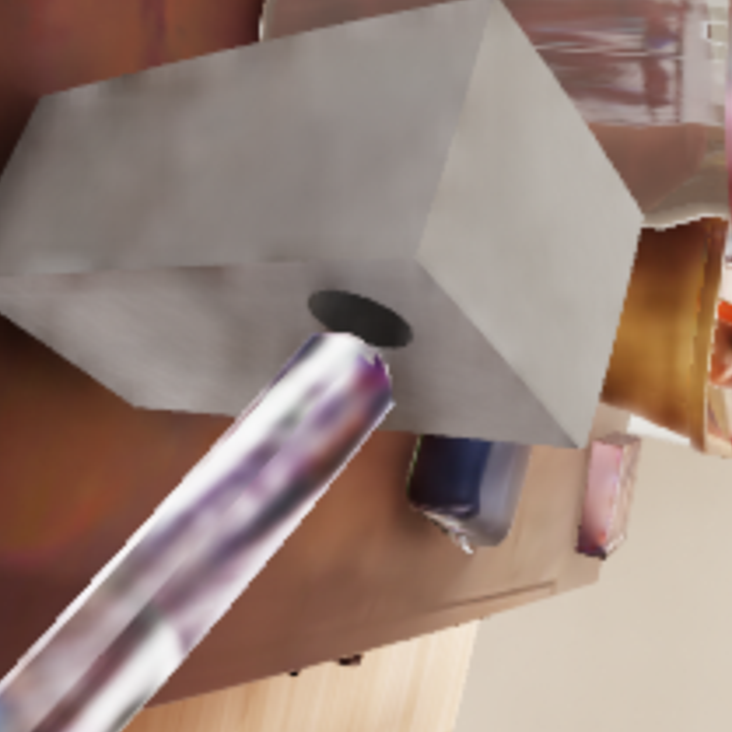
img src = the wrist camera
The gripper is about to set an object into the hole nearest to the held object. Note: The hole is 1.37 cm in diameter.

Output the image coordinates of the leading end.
(362, 356)
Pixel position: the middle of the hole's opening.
(359, 320)
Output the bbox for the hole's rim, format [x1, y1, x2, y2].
[306, 290, 413, 348]
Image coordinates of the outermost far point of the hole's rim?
(352, 340)
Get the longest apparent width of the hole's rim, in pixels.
112 px
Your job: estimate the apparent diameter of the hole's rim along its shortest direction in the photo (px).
45 px
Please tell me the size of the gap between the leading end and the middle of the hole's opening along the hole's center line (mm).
4.3 mm
